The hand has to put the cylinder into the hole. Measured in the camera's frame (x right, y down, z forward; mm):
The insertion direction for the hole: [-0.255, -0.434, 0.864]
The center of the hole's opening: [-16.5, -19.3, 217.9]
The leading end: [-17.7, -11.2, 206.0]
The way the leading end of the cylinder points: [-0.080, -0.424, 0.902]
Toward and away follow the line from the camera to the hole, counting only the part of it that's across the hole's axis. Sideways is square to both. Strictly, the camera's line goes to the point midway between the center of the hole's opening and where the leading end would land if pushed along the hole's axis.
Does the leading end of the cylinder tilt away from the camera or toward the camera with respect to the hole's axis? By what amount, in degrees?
Away, 5.3°

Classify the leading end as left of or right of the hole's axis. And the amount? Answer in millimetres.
Left, 5 mm

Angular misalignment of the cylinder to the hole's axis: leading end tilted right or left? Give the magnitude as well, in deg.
Right, 8.8°
